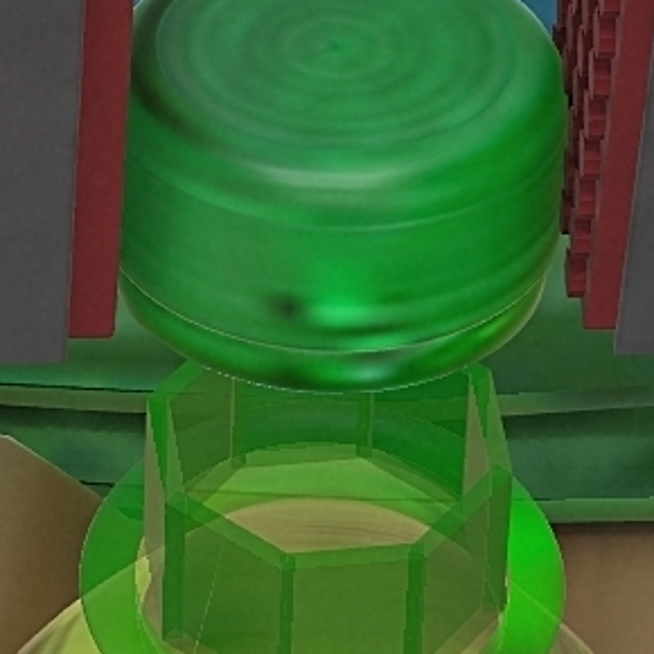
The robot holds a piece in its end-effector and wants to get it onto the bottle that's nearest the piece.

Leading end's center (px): [327, 267]
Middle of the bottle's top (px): [329, 435]
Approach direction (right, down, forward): [-0.01, 0.69, 0.72]
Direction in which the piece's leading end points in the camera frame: [-0.01, 0.81, 0.58]
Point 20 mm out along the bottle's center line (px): [339, 220]
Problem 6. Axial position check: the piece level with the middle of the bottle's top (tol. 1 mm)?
No
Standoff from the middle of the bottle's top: 13 mm
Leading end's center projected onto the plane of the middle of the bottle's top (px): [321, 411]
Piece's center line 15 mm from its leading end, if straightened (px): [335, 102]
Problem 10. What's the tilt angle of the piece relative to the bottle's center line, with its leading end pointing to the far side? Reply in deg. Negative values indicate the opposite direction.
-10
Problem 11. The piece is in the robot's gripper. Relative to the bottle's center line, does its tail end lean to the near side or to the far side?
Far side
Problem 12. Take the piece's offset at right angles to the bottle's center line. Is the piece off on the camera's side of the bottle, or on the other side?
the other side
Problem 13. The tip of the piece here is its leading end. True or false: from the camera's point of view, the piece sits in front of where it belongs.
False
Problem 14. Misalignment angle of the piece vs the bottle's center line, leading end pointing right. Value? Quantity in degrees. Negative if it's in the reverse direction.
0
